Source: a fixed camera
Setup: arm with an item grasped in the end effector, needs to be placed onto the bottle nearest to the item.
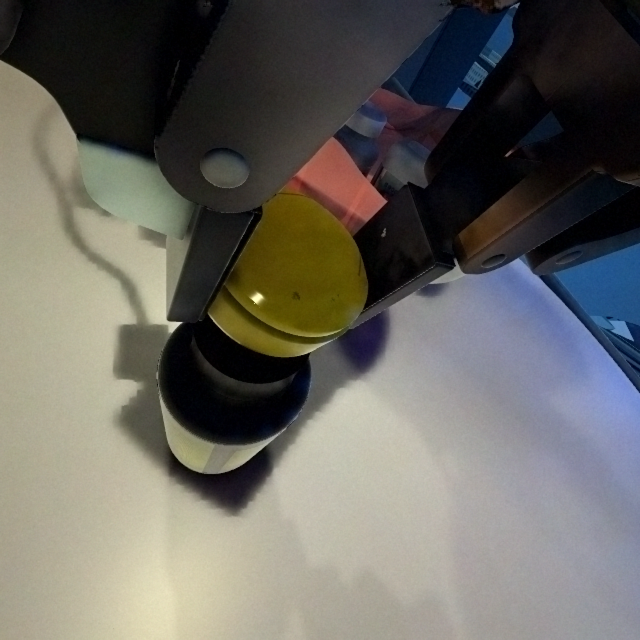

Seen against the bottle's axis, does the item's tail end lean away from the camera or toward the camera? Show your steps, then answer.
Bottom at (275, 284)
10 mm back along its center line: (292, 263)
If it were straight, that would be at (286, 257)
The difference has a component of 1.6 px toward the camera
At about 2.91 px/mm, that's 1.6 / 2.91 = 0.5 mm
Its tail end leans asin(0.5 / 10) = 3° that way, so its bottom points away from the camera
Answer: toward
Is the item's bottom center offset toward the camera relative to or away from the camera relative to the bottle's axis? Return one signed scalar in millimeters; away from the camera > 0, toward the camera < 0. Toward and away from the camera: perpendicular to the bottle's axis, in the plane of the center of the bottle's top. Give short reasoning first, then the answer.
Bottom at (275, 284), bottle at (258, 326)
Gap along the axis ≈ 8.2 mm
Pushed straight on, it lands at (268, 301)
Its miss has a component of 26.5 px away from the camera
Scale that way ≈ 2.96 px/mm
Offset = 26.5 / 2.96 = 9.0 mm
Answer: +9.0
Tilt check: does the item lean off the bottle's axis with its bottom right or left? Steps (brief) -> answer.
Bottom at (275, 284)
10 mm back along its center line: (292, 263)
If it were straight, that would be at (286, 257)
The difference has a component of 7.8 px right
At about 4.3 px/mm, that's 7.8 / 4.3 = 1.8 mm
Its tail end leans asin(1.8 / 10) = 10° that way, so its bottom points left
Answer: left
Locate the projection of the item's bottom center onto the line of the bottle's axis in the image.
(265, 309)
